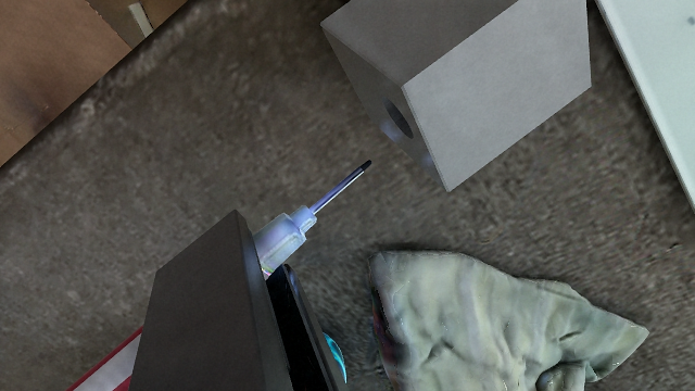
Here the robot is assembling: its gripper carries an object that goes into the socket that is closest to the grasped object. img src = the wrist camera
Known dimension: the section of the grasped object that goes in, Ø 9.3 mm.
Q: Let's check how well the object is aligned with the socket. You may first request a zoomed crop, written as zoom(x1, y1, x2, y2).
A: zoom(240, 30, 460, 250)
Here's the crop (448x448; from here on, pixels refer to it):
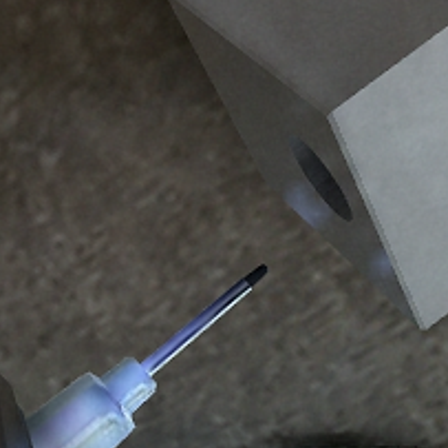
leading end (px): [267, 266]
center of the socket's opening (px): [320, 178]
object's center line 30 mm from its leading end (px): [72, 432]
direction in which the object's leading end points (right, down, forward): [0.76, -0.65, 0.09]
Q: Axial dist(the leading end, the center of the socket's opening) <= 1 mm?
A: no
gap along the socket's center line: 11.2 mm
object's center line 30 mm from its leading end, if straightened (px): [63, 417]
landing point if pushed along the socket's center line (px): [342, 210]
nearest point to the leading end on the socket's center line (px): [244, 234]
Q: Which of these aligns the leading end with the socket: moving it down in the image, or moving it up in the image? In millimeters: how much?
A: up, 4.6 mm
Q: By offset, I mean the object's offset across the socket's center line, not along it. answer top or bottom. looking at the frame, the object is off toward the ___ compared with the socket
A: bottom
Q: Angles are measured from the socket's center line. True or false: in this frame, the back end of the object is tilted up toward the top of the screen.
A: False
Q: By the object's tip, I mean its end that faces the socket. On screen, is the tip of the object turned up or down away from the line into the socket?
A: up
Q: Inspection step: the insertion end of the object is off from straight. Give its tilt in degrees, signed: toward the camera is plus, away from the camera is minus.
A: -4°
